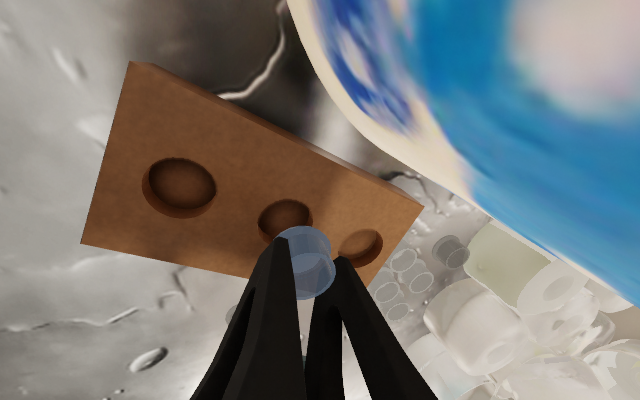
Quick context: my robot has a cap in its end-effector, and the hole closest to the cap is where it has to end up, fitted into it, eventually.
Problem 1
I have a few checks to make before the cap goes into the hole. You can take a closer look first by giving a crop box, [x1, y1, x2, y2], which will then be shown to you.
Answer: [250, 140, 390, 280]
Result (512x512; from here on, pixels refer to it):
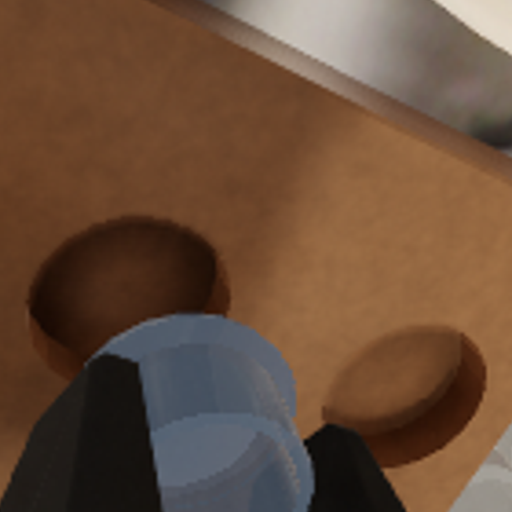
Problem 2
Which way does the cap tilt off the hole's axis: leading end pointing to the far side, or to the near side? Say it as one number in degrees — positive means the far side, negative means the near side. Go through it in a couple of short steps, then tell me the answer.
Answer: If it were straight, the cap would be seen about 39° from end-on
It's seen about 39° from end-on
Its back end leans 39 - 39 = 0°
Answer: 0
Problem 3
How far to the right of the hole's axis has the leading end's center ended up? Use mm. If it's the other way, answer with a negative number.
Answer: 1.9
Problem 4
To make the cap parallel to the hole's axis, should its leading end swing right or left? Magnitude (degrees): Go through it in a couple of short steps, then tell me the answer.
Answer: Leading end at (179, 409)
10 mm back along its center line: (199, 479)
If it were straight, that would be at (201, 479)
The difference has a component of 2.1 px left
At about 11.44 px/mm, that's 2.1 / 11.44 = 0.2 mm
Its back end leans asin(0.2 / 10) = 1° that way, so its leading end points right
Answer: left, 1 deg
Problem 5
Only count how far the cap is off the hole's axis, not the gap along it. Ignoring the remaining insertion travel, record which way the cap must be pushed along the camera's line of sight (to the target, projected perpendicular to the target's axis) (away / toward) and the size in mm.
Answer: Away, 3.2 mm
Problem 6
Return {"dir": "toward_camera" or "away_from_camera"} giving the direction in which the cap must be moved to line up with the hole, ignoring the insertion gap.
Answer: {"dir": "away_from_camera"}
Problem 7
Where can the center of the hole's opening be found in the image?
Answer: (131, 308)
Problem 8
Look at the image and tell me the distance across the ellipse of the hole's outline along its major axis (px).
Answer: 207 px
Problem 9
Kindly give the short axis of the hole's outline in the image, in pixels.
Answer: 172 px
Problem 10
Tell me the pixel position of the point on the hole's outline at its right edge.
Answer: (229, 278)
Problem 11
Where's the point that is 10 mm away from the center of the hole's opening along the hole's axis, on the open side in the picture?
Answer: (144, 354)
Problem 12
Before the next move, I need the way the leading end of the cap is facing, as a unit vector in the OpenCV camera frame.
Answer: [-0.25, -0.44, 0.87]
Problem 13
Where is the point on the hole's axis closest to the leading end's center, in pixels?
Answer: (168, 439)
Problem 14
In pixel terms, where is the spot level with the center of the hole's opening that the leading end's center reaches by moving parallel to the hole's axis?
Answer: (140, 282)
